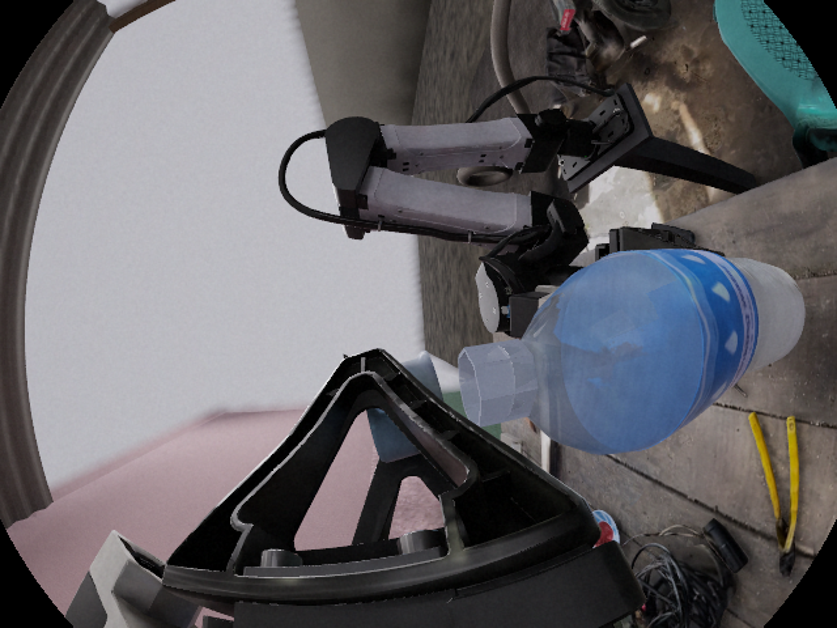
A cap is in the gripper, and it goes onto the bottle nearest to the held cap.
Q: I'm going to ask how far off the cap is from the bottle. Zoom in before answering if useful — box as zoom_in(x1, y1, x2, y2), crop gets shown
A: zoom_in(350, 330, 510, 490)
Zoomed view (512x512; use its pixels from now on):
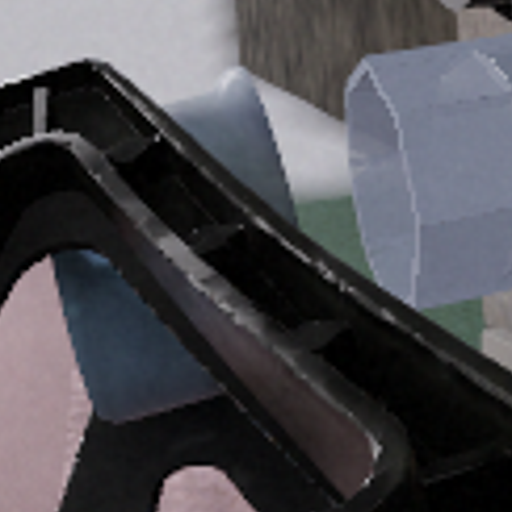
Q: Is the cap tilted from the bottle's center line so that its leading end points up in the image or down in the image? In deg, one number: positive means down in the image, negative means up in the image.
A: -5
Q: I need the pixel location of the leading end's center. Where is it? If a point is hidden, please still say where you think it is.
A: [275, 224]
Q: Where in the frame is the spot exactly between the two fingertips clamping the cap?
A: [112, 227]
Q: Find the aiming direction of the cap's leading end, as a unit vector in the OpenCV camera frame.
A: [0.97, -0.20, 0.12]
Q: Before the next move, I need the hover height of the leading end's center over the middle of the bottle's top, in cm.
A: 1.14
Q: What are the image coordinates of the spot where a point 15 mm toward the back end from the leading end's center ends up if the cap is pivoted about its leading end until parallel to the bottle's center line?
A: [126, 244]
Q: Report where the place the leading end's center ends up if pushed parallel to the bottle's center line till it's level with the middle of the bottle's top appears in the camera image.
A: [385, 207]
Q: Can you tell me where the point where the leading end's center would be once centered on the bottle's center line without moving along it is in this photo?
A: [269, 204]
